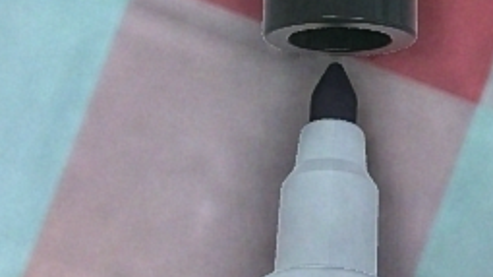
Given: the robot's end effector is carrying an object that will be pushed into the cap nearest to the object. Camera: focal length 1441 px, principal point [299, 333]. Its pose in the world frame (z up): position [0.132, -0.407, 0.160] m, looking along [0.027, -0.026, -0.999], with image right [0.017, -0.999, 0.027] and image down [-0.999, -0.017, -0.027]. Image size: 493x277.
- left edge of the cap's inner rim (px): [287, 39]
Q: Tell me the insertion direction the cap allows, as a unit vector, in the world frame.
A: [1.00, 0.00, 0.00]
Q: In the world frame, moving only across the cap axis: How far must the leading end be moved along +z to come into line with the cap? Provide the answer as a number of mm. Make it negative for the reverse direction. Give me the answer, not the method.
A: 7.1
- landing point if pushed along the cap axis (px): [335, 54]
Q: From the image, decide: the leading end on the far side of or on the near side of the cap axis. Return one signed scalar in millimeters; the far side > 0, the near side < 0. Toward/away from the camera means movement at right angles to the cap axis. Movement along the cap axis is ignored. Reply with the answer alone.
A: 7.1
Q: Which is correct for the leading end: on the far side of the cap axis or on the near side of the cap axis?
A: far side
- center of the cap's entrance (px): [339, 39]
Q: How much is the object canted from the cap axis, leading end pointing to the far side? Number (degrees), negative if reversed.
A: 16
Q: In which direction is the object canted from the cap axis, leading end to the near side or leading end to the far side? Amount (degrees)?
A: far side, 16°
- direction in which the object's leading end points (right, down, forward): [0.05, -0.95, 0.30]
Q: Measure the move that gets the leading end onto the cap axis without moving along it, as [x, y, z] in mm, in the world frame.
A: [0.0, 0.0, 7.1]
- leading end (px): [335, 64]
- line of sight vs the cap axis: 77°
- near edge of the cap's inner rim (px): [339, 27]
